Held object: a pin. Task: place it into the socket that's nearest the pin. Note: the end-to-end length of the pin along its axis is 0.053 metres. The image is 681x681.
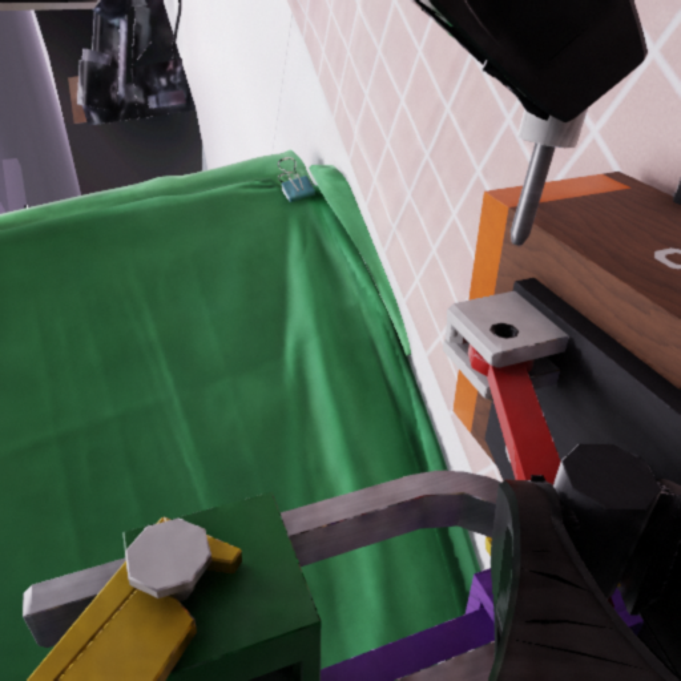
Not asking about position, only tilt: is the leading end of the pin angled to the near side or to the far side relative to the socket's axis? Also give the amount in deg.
near side, 9 degrees
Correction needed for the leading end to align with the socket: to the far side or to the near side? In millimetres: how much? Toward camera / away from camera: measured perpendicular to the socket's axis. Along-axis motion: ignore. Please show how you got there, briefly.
Leading end at [516, 244], socket at [504, 330]
Gap along the axis ≈ 29.2 mm
Pushed straight in, it lands at [499, 336]
Its miss has a component of 5.9 px to the near side
Scale that way ≈ 1.87 px/mm
Offset = 5.9 / 1.87 = 3.2 mm
Final answer: far side, 3.2 mm
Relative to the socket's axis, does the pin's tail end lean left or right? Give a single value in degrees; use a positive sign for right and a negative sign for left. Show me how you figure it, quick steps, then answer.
Leading end at [516, 244]
30 mm back along its center line: [550, 125]
If it were straight, that would be at [538, 127]
The difference has a component of 12.0 px right
At about 4.39 px/mm, that's 12.0 / 4.39 = 2.7 mm
Its tail end leans asin(2.7 / 30) = 5° that way, so its leading end points left
Final answer: +5
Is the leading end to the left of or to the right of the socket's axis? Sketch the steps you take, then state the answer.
Leading end at [516, 244], socket at [504, 330]
Gap along the axis ≈ 29.2 mm
Pushed straight in, it lands at [499, 336]
Its miss has a component of 3.6 px left
Scale that way ≈ 3.55 px/mm
Offset = 3.6 / 3.55 = 1.0 mm
Final answer: left
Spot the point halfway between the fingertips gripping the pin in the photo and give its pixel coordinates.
[580, 89]
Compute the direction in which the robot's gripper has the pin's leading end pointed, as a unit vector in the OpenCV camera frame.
[-0.14, 0.88, 0.46]
